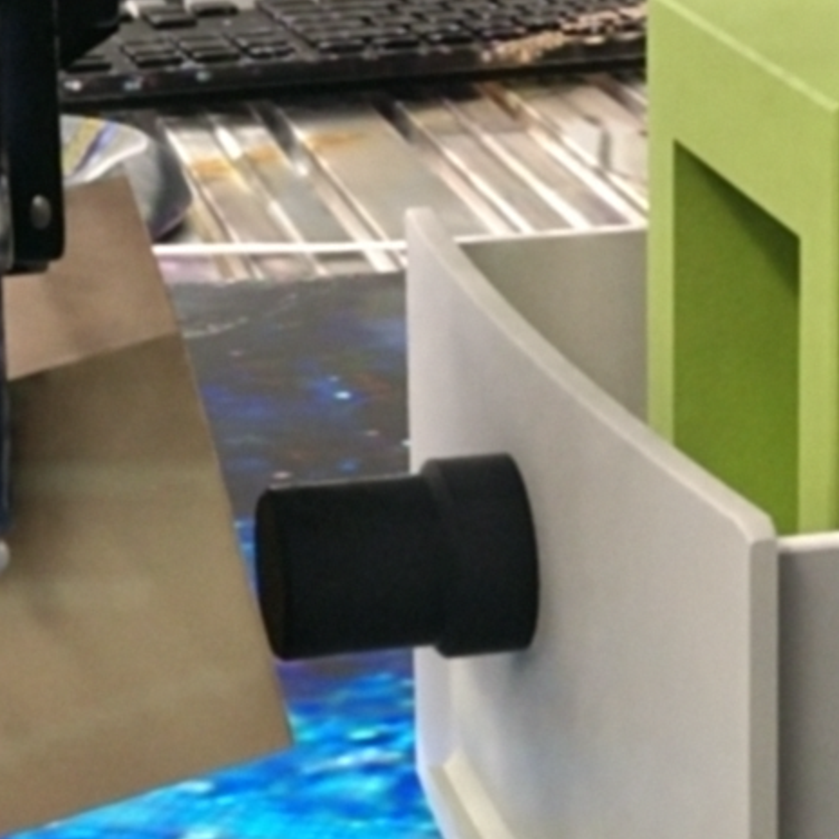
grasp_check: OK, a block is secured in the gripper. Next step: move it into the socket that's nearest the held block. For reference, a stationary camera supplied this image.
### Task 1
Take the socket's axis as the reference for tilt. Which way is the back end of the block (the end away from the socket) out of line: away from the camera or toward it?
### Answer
Away from the camera
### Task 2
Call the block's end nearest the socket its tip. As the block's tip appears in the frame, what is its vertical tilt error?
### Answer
Tip tilted up
